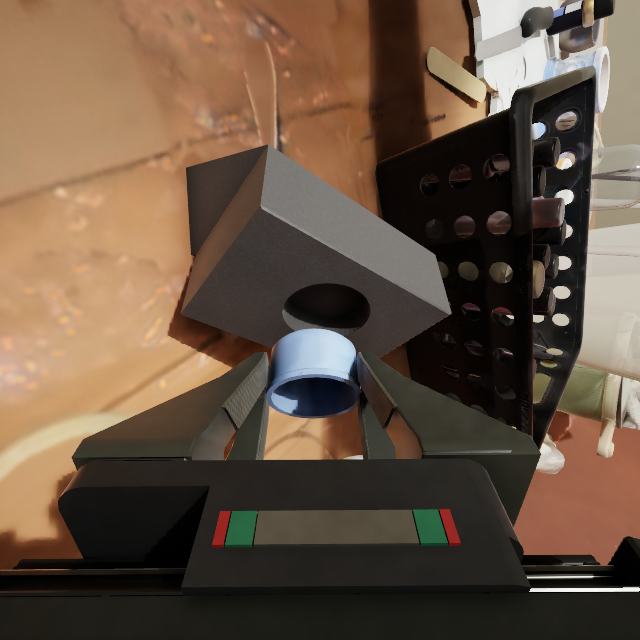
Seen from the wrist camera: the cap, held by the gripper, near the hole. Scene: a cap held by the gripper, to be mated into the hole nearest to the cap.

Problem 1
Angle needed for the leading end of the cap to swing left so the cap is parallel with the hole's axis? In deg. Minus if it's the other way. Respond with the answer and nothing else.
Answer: 0

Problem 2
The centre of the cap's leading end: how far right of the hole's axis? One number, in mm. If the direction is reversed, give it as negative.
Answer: -5.3

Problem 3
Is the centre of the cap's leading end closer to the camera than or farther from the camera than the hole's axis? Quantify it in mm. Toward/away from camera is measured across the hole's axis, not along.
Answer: Farther, 3.4 mm

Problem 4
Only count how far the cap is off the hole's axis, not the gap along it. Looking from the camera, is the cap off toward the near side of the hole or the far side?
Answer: Far side
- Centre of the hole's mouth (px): (326, 313)
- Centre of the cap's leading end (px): (313, 350)
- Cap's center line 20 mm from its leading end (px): (314, 398)
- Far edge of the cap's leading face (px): (314, 371)
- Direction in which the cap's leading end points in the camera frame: [-0.02, -0.79, 0.61]

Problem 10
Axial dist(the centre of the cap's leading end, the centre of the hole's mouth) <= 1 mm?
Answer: No
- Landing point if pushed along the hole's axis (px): (313, 318)
